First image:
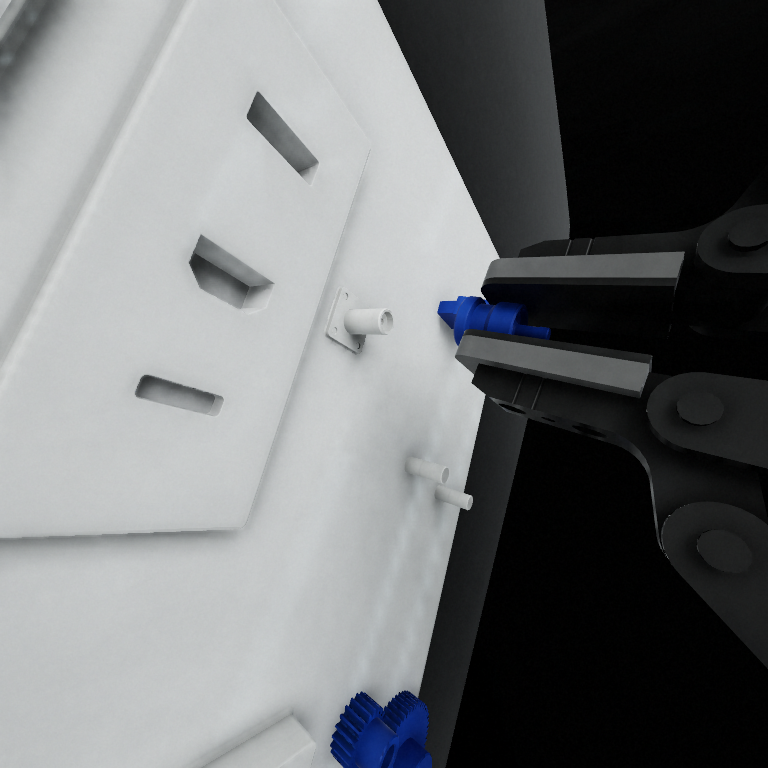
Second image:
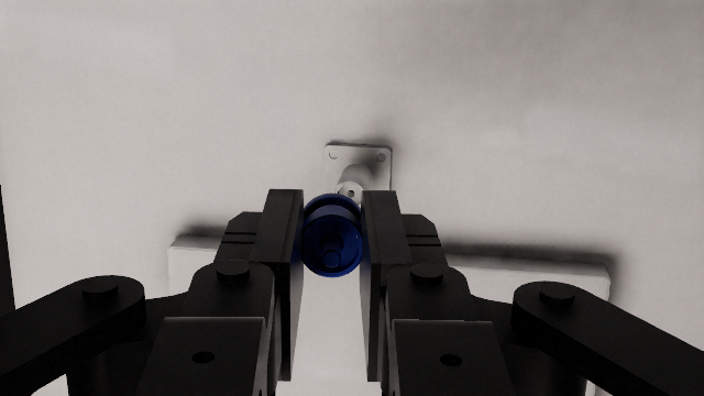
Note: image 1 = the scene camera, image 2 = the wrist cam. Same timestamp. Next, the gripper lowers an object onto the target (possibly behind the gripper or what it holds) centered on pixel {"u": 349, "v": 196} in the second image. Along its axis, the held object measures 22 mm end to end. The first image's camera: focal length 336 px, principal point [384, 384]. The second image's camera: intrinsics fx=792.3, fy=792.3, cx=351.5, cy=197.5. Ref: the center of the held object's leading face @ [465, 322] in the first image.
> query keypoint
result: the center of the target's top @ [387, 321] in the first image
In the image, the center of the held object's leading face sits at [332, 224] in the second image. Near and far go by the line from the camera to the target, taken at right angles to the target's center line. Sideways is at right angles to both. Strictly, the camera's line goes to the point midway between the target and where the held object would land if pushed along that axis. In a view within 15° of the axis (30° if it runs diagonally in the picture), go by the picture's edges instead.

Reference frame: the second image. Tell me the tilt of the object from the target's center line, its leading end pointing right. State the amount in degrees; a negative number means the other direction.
-6
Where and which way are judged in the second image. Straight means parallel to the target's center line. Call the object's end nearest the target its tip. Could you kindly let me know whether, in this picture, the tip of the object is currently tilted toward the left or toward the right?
The tip is tilted toward the left.
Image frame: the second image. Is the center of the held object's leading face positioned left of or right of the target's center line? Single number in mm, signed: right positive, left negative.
-1.3
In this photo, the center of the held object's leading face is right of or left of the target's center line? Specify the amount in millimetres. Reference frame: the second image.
Left, 1.3 mm
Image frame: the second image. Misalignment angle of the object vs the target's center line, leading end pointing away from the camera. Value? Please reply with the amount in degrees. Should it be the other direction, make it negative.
+5
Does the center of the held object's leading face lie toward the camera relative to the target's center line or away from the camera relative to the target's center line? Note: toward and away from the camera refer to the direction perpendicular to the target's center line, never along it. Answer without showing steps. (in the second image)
Toward
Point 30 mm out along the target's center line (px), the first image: [478, 321]
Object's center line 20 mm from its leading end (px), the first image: [541, 334]
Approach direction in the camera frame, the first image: [-0.79, -0.11, 0.60]
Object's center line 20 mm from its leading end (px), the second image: [331, 256]
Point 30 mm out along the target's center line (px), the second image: [332, 241]
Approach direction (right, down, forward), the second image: [0.12, -0.31, 0.94]
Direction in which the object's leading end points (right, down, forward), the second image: [-0.02, -0.27, 0.96]
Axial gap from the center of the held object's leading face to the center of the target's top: 25.3 mm
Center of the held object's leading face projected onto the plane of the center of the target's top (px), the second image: [347, 188]
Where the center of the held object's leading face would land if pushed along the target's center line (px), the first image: [391, 322]
